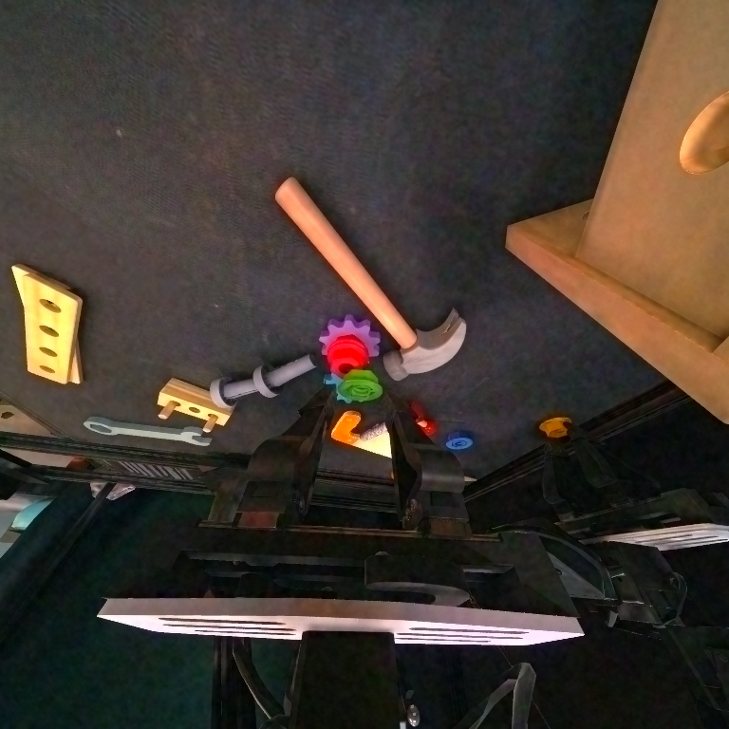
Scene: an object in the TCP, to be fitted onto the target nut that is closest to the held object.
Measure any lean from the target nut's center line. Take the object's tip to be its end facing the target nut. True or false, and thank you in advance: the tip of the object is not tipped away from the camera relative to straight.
True
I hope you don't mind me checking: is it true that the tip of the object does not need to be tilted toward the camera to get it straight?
Yes
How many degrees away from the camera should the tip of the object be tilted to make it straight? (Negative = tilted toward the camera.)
11°
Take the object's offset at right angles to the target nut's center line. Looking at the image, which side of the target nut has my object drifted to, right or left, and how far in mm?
Right, 12 mm
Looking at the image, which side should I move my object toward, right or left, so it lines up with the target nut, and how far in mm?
Left, 12 mm
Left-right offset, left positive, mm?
-12 mm
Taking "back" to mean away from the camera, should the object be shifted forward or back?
forward
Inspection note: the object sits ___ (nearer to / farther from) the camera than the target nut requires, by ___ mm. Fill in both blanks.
Farther from, 4 mm
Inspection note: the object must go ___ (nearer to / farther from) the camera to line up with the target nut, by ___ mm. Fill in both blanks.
Nearer to, 4 mm
